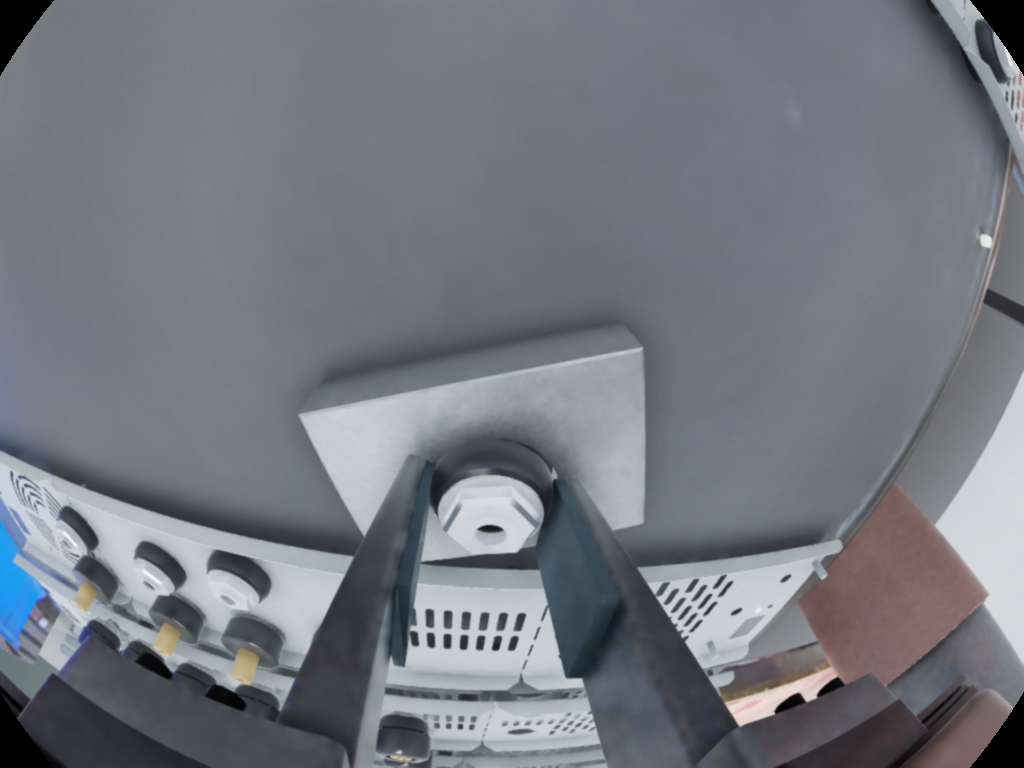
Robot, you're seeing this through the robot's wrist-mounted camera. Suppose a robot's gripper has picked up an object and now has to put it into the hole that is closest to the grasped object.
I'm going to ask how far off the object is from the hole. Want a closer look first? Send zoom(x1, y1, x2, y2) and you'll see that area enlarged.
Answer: zoom(380, 340, 660, 620)
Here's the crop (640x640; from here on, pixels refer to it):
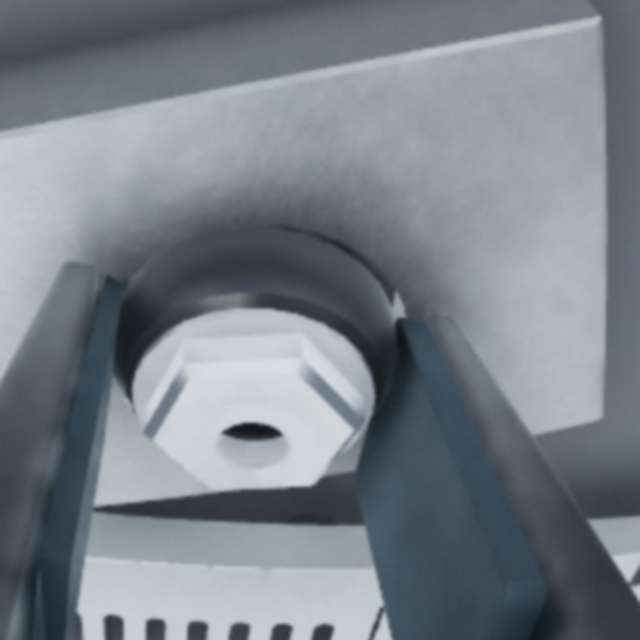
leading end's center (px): [255, 338]
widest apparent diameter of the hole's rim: 296 px
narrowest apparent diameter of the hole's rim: 216 px
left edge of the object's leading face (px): [116, 336]
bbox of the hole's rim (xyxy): [112, 225, 407, 442]
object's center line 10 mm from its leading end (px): [253, 407]
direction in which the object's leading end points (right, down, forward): [-0.02, -0.49, 0.87]
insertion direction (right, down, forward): [-0.06, -0.47, 0.88]
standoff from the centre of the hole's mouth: 4 mm
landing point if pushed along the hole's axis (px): [254, 313]
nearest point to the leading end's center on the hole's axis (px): [260, 370]
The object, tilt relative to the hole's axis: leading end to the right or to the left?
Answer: right
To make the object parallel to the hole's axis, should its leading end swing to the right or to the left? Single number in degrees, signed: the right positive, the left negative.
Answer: -2
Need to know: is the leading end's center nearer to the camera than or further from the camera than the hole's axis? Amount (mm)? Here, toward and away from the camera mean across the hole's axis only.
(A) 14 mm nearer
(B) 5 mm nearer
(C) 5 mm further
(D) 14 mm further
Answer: B
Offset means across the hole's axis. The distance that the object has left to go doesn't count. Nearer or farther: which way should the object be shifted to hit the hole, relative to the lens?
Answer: Farther
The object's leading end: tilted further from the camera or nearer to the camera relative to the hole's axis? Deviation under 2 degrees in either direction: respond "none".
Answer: none
